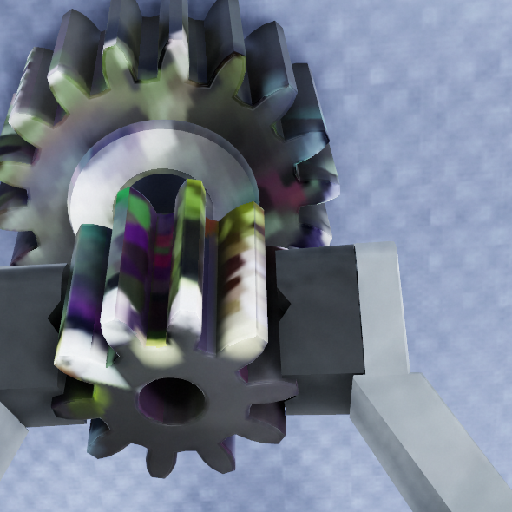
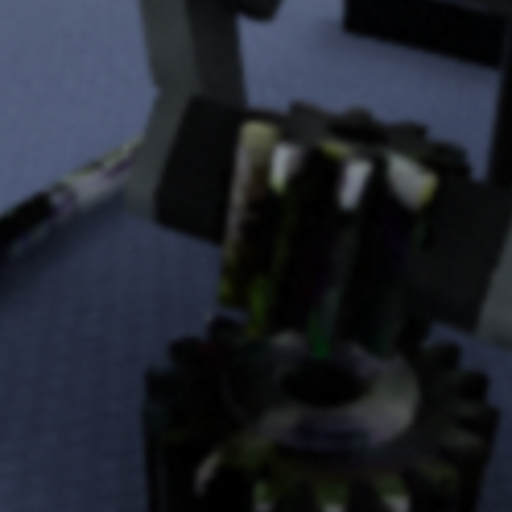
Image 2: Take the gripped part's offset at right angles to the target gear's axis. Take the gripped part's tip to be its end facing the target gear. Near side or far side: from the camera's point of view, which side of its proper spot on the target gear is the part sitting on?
Far side

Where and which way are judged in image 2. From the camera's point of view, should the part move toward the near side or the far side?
Toward the near side.

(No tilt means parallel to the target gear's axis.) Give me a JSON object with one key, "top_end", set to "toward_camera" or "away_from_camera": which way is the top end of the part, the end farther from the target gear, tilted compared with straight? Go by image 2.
{"top_end": "away_from_camera"}

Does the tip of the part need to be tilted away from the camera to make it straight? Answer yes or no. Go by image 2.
yes

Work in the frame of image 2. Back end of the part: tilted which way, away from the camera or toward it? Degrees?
Away from the camera, 6°

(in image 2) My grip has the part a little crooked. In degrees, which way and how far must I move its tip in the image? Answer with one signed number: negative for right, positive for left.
-6°

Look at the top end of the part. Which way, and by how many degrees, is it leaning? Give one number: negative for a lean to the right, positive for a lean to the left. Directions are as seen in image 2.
-6°
